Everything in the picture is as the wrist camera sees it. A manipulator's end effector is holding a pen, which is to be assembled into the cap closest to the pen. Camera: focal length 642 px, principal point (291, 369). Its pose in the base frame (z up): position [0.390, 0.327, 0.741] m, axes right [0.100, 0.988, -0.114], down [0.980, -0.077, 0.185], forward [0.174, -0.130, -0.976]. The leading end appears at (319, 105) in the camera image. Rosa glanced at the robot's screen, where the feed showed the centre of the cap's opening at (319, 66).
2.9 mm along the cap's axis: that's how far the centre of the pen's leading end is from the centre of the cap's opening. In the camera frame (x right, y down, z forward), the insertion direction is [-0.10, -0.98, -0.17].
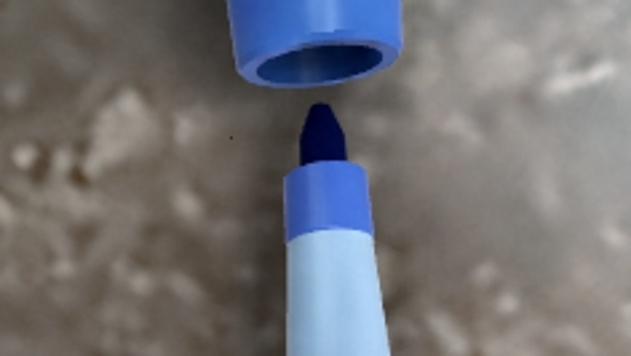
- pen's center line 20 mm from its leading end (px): (335, 317)
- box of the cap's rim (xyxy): [256, 44, 383, 84]
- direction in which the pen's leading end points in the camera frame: [-0.07, -0.99, 0.11]
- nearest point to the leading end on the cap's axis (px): (322, 100)
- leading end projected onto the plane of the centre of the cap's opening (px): (316, 71)

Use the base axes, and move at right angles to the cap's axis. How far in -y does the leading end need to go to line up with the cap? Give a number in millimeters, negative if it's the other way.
-0.4

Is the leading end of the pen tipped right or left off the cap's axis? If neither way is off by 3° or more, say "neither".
neither

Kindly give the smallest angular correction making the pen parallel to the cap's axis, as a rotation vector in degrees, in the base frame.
[0, 16, 0]

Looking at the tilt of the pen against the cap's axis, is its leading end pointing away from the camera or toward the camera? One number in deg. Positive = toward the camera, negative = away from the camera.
-16

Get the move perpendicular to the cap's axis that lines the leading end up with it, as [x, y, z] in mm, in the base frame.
[0.0, 0.4, 1.7]

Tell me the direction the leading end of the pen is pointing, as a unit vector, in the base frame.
[-0.96, 0.00, -0.28]

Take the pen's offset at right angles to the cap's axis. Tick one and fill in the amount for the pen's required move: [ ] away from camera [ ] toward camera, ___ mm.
Toward camera, 1.8 mm

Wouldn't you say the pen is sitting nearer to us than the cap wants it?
No
